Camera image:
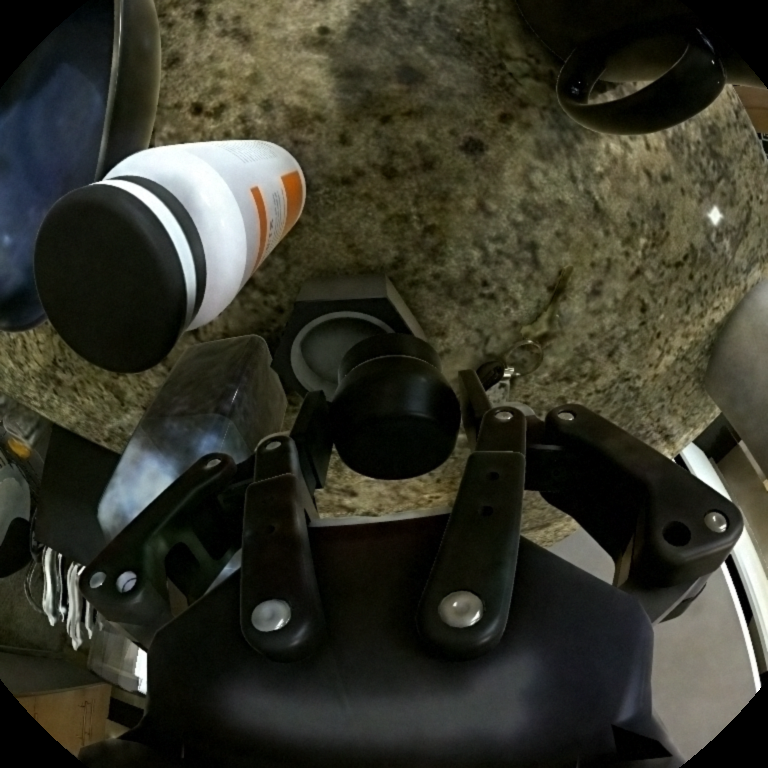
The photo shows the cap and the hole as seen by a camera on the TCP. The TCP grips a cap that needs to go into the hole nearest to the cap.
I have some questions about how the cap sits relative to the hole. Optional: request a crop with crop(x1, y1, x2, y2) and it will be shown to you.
crop(270, 270, 550, 550)
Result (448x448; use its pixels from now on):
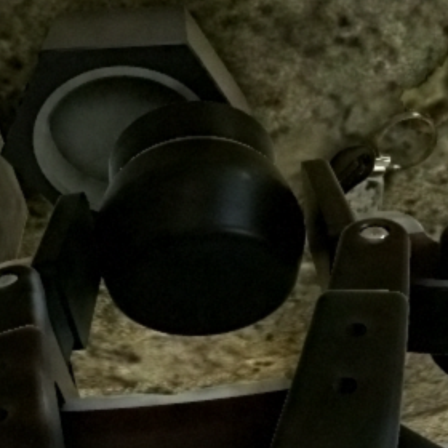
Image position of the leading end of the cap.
[193, 168]
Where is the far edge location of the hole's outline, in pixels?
[127, 209]
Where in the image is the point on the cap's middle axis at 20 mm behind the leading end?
[198, 221]
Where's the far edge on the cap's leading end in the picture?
[189, 224]
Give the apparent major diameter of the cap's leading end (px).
167
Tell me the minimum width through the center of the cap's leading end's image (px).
123
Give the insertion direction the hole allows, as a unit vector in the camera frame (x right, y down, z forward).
[-0.03, -0.65, 0.76]
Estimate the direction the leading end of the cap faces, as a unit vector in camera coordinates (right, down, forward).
[-0.05, -0.69, 0.72]
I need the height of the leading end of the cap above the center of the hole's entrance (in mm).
8.4
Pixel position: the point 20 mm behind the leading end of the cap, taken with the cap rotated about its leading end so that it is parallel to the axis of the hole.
[196, 217]
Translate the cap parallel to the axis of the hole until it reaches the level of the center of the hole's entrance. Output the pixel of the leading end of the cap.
[191, 150]
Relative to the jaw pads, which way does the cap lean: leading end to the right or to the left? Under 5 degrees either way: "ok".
ok
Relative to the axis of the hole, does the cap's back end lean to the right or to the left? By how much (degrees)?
1 degree right
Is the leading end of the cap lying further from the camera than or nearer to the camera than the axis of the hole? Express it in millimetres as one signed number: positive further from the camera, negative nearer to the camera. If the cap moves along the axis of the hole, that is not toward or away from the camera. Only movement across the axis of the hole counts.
+0.7
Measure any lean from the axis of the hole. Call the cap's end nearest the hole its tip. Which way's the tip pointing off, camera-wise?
Toward the camera.
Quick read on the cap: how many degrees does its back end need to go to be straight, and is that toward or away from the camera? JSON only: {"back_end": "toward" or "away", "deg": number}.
{"back_end": "toward", "deg": 4}
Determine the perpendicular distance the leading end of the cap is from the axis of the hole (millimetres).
19.8
